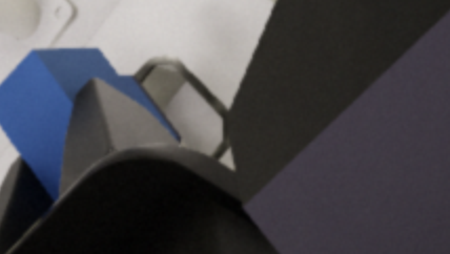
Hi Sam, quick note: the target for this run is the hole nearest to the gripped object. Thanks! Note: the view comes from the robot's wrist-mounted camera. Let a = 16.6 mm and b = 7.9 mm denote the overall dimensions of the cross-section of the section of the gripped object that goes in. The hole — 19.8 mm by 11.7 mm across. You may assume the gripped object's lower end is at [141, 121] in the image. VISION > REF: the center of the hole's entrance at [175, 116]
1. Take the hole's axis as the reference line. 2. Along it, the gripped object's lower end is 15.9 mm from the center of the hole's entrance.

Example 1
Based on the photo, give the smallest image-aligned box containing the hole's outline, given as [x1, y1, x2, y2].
[123, 63, 223, 179]
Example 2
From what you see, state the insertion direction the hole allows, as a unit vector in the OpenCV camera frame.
[0.65, 0.25, 0.72]
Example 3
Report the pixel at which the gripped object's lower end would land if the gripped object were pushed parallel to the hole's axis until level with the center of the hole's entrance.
[196, 136]
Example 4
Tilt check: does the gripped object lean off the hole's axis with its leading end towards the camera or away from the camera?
Away
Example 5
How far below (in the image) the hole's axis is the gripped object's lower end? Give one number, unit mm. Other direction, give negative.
2
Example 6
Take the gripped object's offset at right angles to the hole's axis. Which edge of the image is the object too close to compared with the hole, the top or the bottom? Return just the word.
bottom
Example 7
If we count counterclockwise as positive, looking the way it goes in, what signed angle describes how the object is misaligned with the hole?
-10°
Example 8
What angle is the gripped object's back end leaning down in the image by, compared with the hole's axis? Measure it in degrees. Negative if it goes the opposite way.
11
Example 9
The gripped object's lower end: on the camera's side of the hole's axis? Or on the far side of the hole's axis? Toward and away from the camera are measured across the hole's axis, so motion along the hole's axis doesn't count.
Camera's side
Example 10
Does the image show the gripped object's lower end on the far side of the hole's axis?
No
